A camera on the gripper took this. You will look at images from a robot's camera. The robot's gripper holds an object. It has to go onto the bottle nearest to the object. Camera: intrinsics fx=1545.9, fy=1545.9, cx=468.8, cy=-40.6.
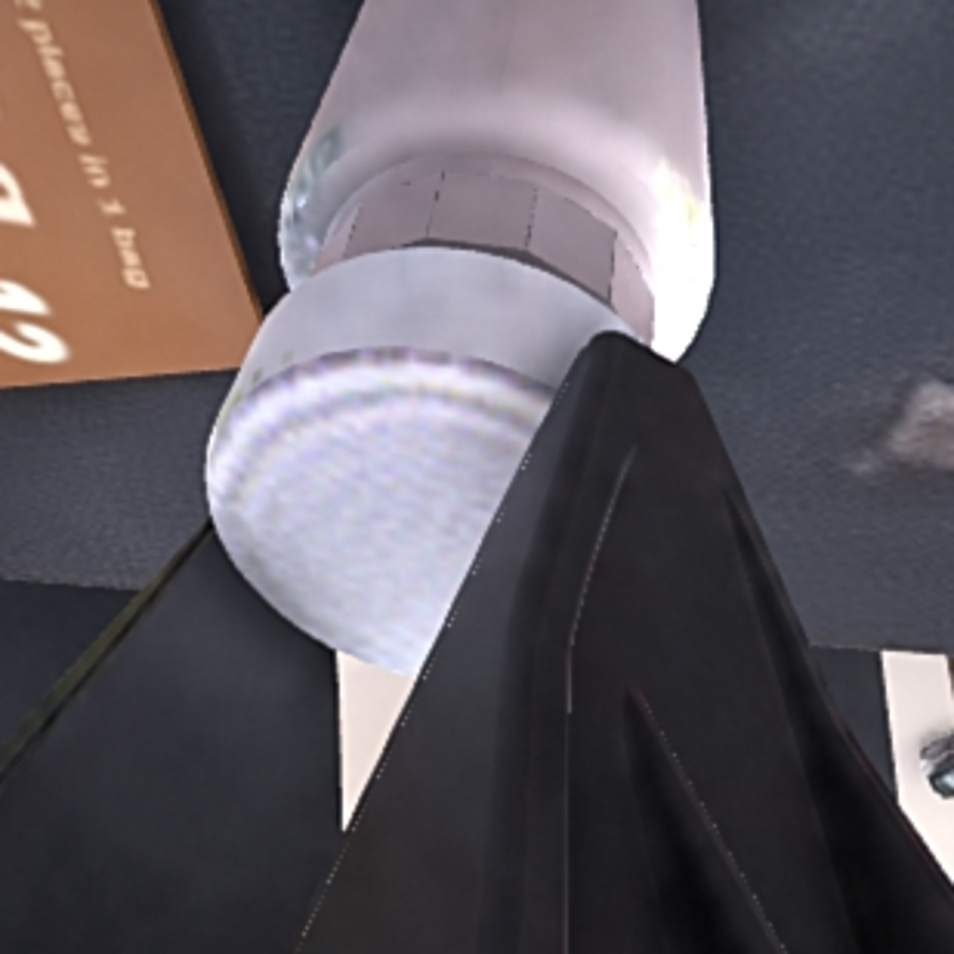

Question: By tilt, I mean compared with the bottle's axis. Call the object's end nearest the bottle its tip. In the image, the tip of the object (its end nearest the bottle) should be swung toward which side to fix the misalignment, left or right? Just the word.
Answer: left
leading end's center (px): (464, 411)
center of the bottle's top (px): (467, 388)
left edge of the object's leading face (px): (252, 360)
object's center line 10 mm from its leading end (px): (441, 502)
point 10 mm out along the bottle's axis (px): (450, 474)
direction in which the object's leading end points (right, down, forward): [0.18, -0.46, 0.87]
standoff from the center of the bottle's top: 3.1 mm
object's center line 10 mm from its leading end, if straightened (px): (446, 501)
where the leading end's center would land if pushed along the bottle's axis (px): (469, 386)
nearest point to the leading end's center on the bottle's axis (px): (462, 413)
